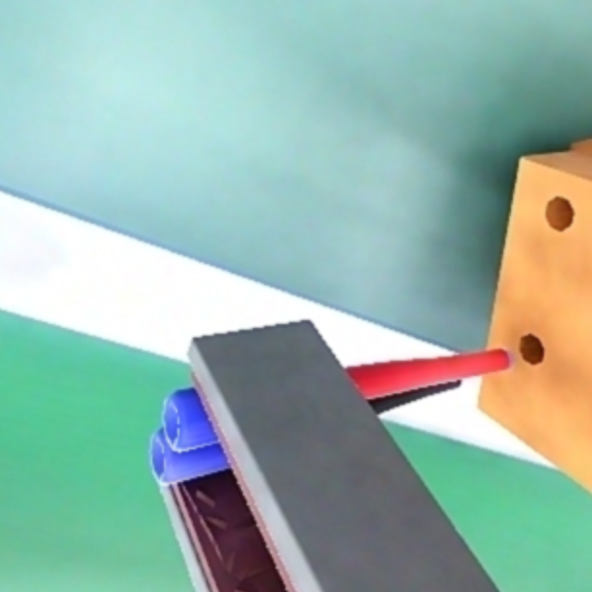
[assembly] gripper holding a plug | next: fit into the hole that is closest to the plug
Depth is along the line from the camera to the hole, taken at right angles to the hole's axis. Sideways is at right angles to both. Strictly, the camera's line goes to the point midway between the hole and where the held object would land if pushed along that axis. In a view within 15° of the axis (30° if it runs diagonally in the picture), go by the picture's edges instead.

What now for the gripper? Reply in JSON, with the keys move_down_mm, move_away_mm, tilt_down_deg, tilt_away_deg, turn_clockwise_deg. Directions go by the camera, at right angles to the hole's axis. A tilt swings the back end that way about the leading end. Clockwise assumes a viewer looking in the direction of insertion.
{"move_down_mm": 0.2, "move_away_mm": -5.8, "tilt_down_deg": 7, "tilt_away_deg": 4, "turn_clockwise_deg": 0}
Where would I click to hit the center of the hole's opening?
[531, 349]
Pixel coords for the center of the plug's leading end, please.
[510, 357]
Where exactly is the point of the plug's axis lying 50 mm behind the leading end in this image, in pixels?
[328, 399]
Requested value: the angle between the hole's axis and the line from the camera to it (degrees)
43 degrees
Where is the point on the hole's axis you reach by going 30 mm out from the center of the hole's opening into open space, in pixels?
[435, 391]
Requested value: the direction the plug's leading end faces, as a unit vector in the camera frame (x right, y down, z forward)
[0.75, -0.01, 0.67]
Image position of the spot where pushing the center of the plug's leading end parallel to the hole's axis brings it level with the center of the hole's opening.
[514, 355]
